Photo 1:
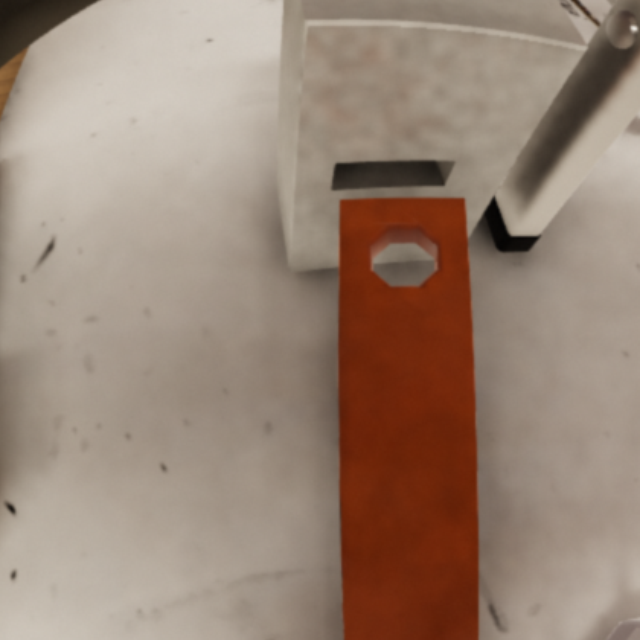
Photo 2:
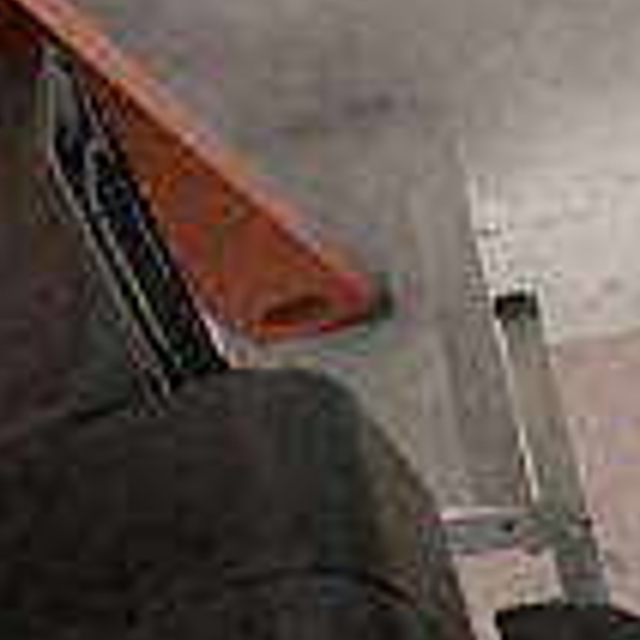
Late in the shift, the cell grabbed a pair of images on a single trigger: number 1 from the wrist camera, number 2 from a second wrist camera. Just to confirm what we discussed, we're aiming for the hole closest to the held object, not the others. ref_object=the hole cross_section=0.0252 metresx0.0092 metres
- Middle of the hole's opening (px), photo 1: (393, 174)
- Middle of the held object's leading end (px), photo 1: (402, 206)
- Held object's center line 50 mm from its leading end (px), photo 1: (407, 454)
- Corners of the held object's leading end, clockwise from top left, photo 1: (339, 198), (465, 197), (461, 216), (343, 218)
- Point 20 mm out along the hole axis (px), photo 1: (412, 251)
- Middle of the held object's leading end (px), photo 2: (311, 309)
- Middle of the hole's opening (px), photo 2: (331, 307)
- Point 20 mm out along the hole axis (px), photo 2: (283, 294)
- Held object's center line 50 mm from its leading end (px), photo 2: (208, 233)
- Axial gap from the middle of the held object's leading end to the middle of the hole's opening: 10.1 mm
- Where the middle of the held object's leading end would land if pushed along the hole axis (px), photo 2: (335, 315)
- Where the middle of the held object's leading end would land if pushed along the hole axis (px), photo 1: (392, 169)
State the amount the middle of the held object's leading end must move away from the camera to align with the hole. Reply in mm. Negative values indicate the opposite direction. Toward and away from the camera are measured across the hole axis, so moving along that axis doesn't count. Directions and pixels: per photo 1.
1.7
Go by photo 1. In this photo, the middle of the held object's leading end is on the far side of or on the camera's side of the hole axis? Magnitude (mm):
Camera's side, 1.7 mm
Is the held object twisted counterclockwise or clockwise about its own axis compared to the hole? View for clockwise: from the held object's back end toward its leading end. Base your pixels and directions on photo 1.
Counterclockwise
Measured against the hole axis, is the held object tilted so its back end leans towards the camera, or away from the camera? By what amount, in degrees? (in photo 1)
Away, 2.7°
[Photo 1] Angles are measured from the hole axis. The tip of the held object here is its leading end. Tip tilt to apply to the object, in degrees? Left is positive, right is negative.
+10.6°
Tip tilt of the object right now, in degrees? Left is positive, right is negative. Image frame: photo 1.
-10.6°
